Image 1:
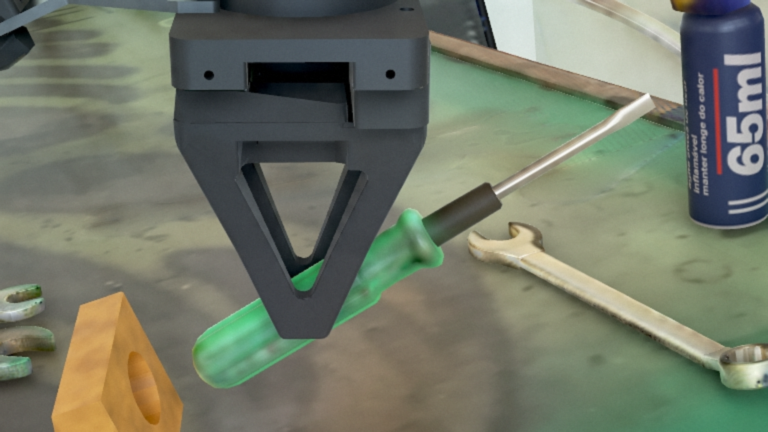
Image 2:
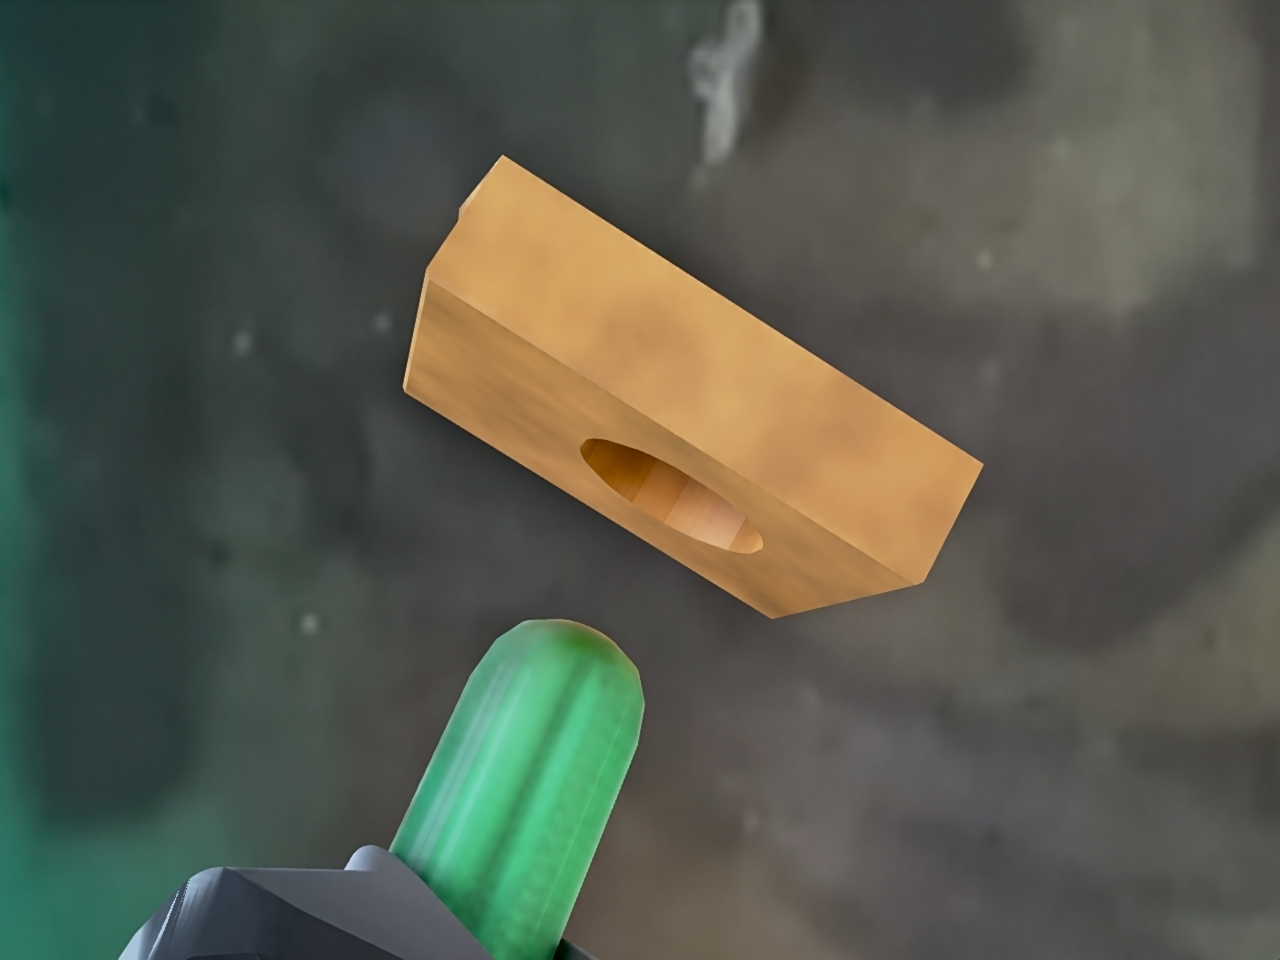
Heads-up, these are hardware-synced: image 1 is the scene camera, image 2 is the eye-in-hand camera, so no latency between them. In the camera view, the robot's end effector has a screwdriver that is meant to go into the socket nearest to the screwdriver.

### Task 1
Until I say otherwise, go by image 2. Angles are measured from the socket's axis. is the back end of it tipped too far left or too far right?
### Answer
right
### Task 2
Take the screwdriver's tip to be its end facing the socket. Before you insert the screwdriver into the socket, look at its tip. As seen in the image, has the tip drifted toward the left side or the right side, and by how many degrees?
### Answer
The left side, 6 degrees
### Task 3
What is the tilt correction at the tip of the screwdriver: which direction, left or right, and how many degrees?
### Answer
Right, 6°
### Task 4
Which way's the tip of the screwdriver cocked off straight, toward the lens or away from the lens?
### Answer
Away
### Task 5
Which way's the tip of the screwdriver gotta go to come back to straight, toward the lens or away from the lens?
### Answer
Toward
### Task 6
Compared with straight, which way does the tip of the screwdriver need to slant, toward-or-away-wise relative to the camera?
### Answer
Toward the camera
